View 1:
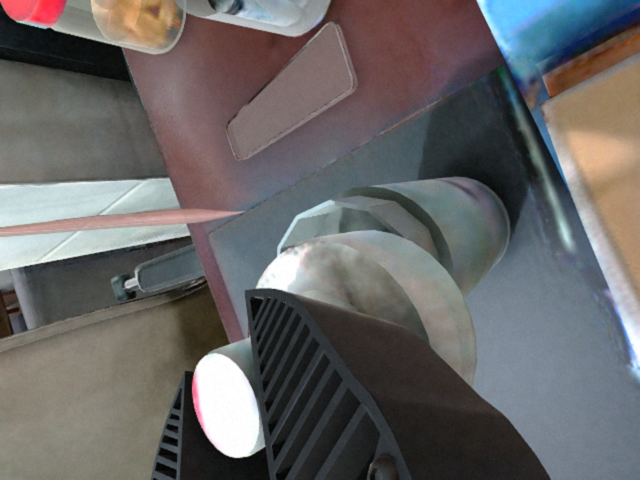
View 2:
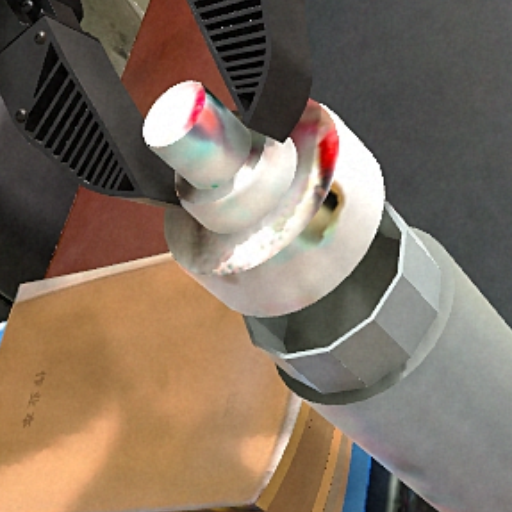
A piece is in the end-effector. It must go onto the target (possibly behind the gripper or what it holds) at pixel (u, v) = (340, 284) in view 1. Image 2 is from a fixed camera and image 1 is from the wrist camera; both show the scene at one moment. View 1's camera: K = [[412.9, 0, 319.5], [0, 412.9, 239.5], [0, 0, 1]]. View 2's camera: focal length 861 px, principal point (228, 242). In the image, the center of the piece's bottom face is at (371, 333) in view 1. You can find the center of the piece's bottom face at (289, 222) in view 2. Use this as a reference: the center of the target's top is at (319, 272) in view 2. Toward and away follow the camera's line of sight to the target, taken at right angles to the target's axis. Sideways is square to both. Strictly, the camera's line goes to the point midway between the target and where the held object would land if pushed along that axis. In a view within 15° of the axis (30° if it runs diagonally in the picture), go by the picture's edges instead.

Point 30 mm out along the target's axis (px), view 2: (257, 211)
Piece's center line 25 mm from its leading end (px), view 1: (319, 358)
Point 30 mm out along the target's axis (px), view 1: (283, 312)

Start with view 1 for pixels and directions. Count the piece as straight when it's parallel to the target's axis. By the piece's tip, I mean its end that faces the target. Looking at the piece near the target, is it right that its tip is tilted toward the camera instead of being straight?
Yes

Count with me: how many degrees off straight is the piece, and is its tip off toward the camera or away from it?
2 degrees, toward the camera.
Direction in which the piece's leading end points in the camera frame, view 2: [0.58, 0.48, 0.66]
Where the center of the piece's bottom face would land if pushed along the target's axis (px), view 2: (302, 235)

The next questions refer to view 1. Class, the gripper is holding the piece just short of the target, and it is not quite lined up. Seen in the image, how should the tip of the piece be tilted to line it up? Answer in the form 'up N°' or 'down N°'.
up 7°

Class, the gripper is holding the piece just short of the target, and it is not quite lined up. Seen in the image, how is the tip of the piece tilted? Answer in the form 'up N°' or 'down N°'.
down 7°
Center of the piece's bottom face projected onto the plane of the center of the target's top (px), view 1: (381, 325)

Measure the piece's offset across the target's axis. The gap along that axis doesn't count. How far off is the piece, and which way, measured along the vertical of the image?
17.6 mm toward the bottom

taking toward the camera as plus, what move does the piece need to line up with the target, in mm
-4.9 mm
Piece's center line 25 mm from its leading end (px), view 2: (241, 176)
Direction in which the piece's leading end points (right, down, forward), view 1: [0.62, -0.07, 0.78]
